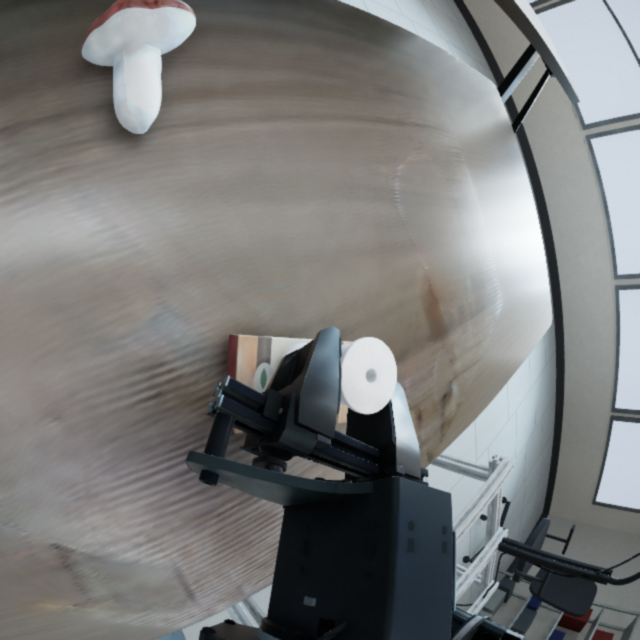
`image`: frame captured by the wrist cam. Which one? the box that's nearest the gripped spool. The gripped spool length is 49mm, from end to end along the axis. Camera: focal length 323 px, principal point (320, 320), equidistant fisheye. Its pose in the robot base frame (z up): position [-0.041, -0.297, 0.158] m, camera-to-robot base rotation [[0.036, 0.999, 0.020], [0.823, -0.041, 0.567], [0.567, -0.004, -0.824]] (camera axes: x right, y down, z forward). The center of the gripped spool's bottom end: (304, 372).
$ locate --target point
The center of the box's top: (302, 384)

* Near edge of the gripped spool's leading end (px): (279, 364)
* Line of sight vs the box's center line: 33°
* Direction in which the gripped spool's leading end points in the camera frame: [-0.56, 0.10, 0.82]
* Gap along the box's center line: 0.005 m
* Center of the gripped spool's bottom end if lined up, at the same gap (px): (307, 386)
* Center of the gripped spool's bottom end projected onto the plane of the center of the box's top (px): (300, 371)

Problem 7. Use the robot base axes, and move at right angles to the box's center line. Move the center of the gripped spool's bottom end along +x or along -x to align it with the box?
+x

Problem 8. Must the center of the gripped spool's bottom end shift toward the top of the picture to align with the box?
No

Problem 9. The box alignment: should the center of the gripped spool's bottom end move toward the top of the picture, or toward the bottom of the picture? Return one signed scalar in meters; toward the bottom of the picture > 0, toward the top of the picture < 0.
0.007

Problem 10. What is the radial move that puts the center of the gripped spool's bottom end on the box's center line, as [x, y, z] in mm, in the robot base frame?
[7.5, 1.2, 0.0]

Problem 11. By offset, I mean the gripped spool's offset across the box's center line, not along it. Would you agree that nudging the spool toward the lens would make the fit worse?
Yes

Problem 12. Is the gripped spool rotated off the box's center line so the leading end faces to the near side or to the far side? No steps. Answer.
Far side

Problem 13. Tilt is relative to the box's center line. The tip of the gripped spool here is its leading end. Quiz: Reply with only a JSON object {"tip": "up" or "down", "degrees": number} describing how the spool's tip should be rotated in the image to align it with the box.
{"tip": "up", "degrees": 5}

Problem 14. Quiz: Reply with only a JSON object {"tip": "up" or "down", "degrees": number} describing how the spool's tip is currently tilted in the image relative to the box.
{"tip": "down", "degrees": 5}

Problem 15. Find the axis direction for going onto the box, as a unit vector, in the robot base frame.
[0.00, 0.00, -1.00]

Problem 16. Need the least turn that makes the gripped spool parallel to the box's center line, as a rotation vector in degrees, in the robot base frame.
[0, 6, 0]
